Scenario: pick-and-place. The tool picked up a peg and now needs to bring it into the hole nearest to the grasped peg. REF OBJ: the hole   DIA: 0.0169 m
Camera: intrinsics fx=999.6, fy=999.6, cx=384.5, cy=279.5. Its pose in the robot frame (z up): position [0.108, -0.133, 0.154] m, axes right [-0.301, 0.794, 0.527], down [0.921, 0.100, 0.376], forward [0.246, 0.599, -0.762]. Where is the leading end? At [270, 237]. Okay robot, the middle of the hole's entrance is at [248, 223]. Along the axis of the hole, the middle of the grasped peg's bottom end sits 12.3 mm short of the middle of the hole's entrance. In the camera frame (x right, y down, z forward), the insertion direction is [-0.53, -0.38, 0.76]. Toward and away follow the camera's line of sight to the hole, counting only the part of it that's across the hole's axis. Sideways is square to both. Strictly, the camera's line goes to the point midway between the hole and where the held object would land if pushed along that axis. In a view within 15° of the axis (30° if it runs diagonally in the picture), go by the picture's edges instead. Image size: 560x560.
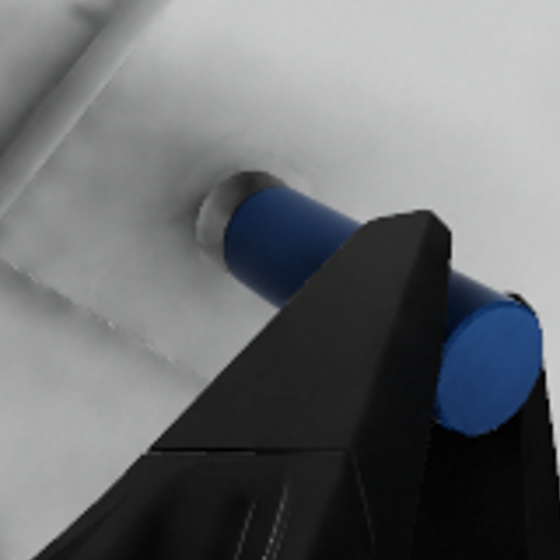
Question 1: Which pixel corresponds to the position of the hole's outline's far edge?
[284, 251]

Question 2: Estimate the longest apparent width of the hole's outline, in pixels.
109 px

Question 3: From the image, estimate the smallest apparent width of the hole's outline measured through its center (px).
92 px

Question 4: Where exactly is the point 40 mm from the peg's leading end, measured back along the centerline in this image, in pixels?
[439, 338]

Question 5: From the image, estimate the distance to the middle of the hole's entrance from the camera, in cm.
15.8 cm

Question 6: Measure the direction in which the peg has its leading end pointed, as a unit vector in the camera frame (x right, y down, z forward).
[-0.57, -0.32, 0.75]

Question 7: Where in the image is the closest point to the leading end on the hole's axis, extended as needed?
[283, 251]

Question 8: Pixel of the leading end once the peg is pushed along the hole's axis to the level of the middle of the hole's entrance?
[235, 210]

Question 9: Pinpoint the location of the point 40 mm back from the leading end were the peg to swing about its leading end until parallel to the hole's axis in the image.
[423, 357]

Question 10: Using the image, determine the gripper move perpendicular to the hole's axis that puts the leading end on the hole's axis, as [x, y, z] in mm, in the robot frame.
[1.8, 2.8, 0.0]

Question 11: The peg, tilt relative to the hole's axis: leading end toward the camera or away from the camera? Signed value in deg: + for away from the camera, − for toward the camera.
0

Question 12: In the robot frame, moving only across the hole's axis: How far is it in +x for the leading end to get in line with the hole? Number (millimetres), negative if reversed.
2

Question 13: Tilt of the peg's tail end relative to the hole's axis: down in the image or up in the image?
up

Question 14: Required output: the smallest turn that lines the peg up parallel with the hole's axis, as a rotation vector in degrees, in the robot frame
[2, 3, 0]

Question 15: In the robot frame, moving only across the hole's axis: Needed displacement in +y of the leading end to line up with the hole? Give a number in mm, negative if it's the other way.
3

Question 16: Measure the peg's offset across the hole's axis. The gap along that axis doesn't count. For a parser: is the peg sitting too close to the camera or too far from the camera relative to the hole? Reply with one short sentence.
It is too close to the camera.

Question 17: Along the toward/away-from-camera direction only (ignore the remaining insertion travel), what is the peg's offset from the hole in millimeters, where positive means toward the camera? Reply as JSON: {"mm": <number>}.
{"mm": 3}

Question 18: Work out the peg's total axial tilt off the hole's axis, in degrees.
4°
